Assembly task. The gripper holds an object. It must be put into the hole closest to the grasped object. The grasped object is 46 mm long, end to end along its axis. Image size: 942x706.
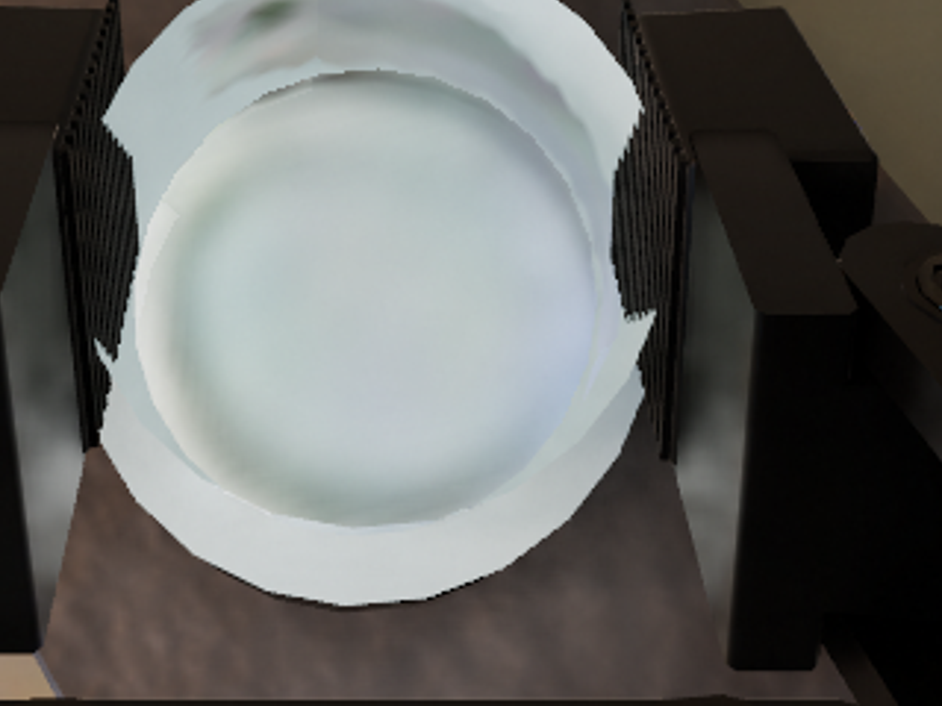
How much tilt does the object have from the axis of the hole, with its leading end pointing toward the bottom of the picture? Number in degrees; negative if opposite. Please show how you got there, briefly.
Leading end at [360, 331]
30 mm back along its center line: [361, 272]
If it were straight, that would be at [293, 268]
The difference has a component of 5.3 px toward the bottom of the picture
At about 17.12 px/mm, that's 5.3 / 17.12 = 0.3 mm
Its back end leans asin(0.3 / 30) = 1° that way, so its leading end points toward the top of the picture
Answer: -1

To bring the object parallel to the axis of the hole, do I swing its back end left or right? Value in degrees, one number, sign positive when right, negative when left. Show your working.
Leading end at [360, 331]
30 mm back along its center line: [361, 272]
If it were straight, that would be at [293, 268]
The difference has a component of 67.0 px right
At about 16.81 px/mm, that's 67.0 / 16.81 = 4.0 mm
Its back end leans asin(4.0 / 30) = 8° that way, so its leading end points left
Answer: -8
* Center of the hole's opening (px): [360, 336]
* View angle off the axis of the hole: 10°
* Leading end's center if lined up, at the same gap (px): [356, 332]
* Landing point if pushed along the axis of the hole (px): [364, 335]
